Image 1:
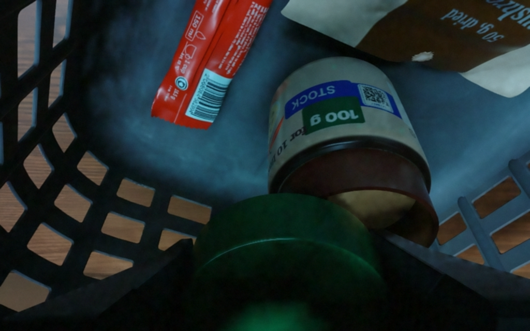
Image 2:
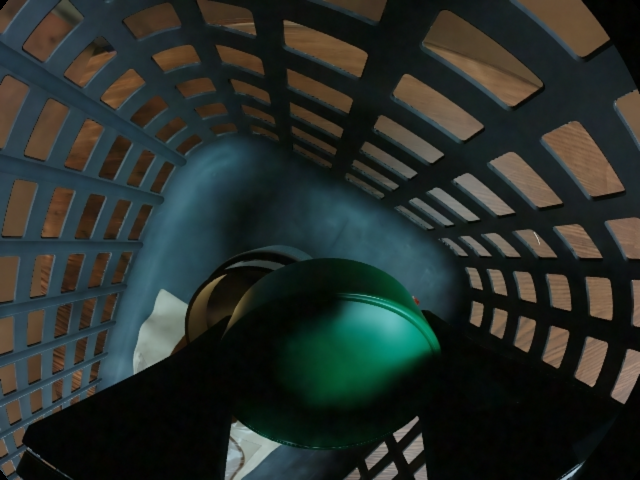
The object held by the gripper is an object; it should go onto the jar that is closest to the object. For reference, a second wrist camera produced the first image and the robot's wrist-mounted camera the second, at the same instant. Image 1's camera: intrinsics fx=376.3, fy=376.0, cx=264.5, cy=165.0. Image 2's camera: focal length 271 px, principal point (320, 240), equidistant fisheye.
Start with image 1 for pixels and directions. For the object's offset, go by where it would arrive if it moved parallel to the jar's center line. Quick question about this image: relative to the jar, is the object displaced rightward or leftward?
It's displaced leftward.
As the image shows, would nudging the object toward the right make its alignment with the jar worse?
No
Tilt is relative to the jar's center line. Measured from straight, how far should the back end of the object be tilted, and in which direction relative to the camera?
13.5°, away from the camera
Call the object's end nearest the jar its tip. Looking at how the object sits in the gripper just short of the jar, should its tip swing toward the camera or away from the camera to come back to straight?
Its tip should swing 13.5° toward the camera.
